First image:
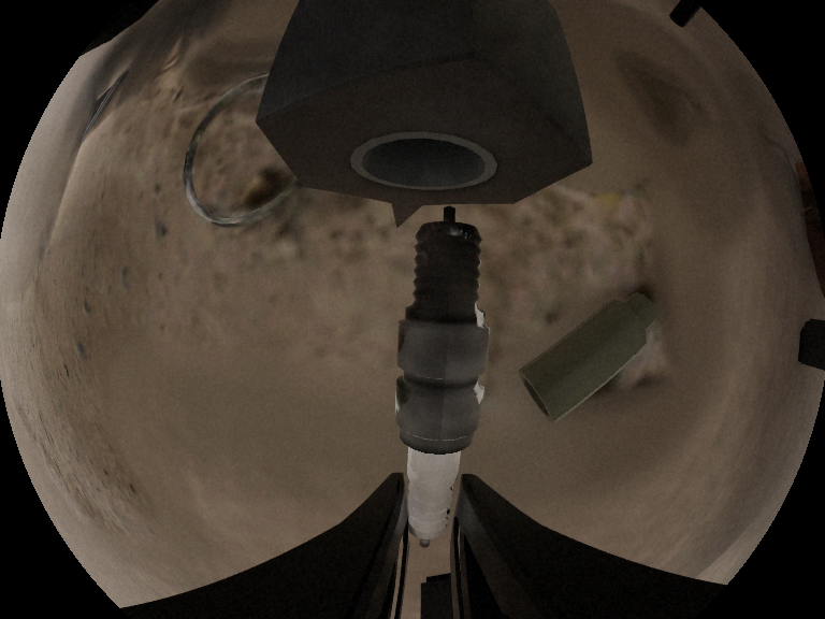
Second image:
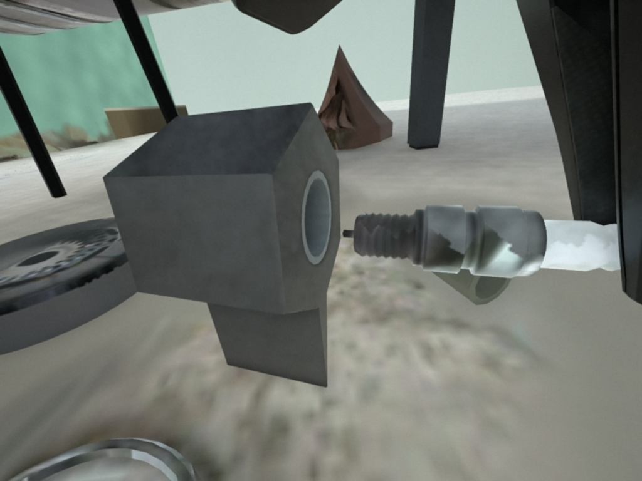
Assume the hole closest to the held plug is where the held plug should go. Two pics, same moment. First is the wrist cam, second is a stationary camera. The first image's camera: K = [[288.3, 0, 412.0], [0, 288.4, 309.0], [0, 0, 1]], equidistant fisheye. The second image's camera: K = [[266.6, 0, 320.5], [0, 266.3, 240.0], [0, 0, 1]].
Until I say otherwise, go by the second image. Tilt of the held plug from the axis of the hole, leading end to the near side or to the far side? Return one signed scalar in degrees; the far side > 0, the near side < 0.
0
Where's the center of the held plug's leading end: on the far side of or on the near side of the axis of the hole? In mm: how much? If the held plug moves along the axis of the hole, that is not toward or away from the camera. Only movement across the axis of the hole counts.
Far side, 8.2 mm
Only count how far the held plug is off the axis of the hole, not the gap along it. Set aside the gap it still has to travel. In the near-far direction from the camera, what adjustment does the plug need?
Move it nearer the camera.
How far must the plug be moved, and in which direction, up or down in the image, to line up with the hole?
4.2 mm up
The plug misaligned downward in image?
Yes
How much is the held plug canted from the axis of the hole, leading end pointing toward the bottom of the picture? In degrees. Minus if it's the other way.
0
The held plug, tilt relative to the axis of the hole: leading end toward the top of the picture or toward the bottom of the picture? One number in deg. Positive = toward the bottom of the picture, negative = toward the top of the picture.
0
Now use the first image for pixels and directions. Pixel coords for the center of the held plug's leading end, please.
[449, 205]
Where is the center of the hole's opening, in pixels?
[423, 167]
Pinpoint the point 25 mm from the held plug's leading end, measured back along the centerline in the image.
[443, 329]
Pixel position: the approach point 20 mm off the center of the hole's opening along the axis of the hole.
[418, 276]
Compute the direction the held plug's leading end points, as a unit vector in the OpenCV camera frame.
[0.05, -0.99, -0.10]
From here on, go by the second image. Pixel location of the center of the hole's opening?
[318, 218]
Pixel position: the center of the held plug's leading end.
[342, 233]
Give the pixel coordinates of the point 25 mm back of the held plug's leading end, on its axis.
[429, 238]
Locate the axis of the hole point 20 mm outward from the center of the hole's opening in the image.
[391, 220]
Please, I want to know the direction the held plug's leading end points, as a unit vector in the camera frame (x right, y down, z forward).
[-0.95, -0.06, 0.30]
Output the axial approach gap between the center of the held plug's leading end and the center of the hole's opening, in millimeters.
5.1 mm
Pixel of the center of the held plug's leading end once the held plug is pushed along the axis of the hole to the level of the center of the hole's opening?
[326, 232]
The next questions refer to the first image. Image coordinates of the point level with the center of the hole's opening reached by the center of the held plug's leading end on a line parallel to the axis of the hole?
[450, 182]
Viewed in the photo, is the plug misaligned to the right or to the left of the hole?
Right
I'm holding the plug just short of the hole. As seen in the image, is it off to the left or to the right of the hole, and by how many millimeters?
To the right, 5.2 mm
